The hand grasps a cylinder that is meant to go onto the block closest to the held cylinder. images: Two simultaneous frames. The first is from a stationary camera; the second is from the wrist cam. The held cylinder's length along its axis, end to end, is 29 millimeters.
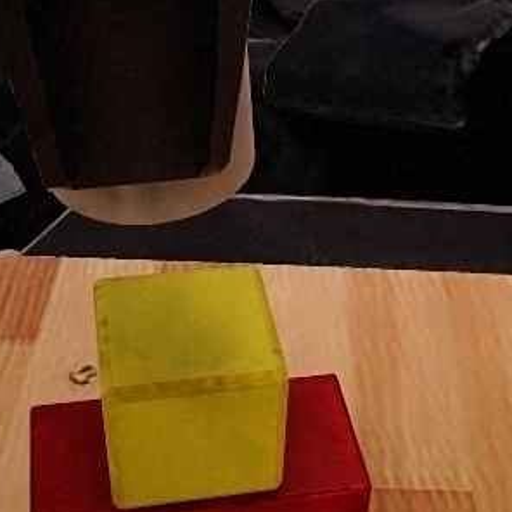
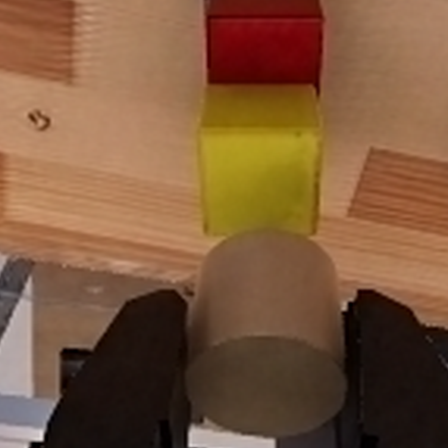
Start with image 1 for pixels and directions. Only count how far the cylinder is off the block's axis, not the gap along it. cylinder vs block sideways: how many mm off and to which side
3.8 mm, left

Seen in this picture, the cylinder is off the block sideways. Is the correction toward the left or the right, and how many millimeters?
Toward the right, 3.8 mm

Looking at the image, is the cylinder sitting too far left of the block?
Yes

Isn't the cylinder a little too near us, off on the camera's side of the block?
Yes

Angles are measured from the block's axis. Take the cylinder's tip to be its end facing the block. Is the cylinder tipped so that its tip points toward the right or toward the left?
Its tip points toward the right.

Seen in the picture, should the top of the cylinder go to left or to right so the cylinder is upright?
right
